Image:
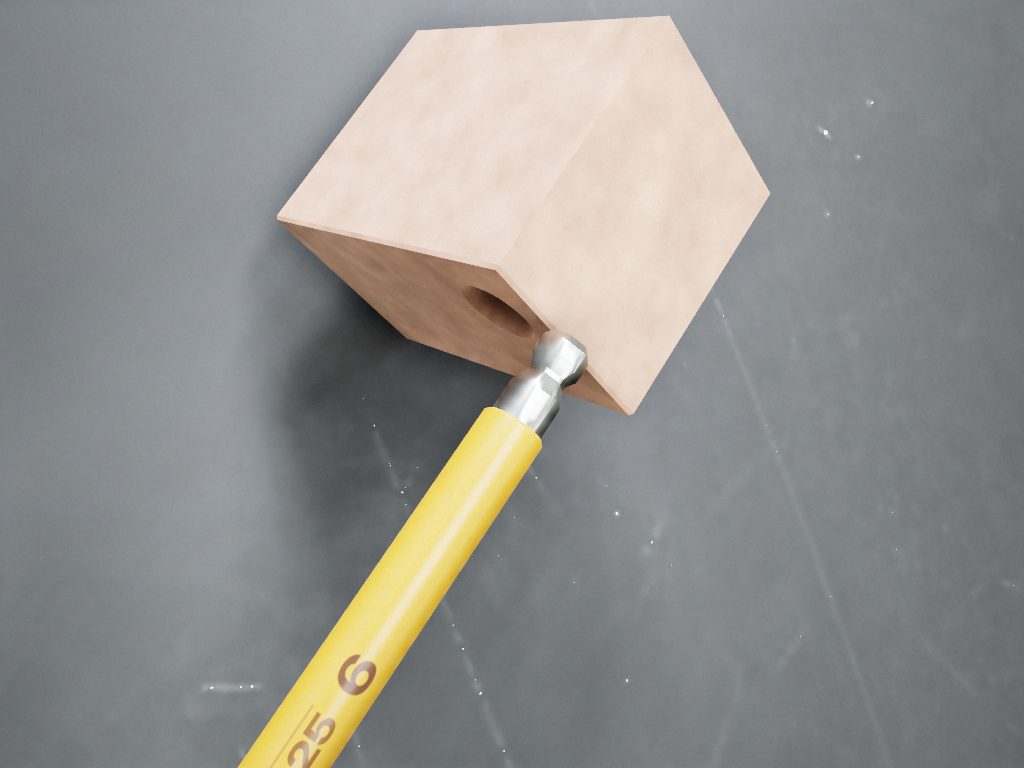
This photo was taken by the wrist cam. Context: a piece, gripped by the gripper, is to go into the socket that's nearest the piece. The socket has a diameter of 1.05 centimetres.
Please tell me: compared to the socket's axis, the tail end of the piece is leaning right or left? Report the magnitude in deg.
Left, 1°
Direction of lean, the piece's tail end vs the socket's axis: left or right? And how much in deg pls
Left, 1°
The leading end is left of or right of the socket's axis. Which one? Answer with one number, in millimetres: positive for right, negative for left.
9.0
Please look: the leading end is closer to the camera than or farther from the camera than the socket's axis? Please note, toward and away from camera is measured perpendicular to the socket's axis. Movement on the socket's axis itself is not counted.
Closer
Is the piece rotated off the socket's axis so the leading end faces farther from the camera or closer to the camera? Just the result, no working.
Farther
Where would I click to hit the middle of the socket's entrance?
[497, 312]
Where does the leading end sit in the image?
[571, 342]
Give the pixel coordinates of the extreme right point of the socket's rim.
[534, 336]
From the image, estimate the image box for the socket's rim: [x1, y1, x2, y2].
[461, 285, 534, 338]
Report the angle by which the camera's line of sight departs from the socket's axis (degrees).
74°
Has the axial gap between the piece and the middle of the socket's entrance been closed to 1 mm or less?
Yes
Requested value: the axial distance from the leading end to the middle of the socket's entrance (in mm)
0.7 mm
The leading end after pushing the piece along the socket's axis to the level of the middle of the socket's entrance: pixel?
[574, 337]
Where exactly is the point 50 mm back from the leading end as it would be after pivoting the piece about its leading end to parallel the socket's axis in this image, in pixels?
[312, 739]
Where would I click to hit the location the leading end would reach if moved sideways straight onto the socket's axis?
[494, 316]
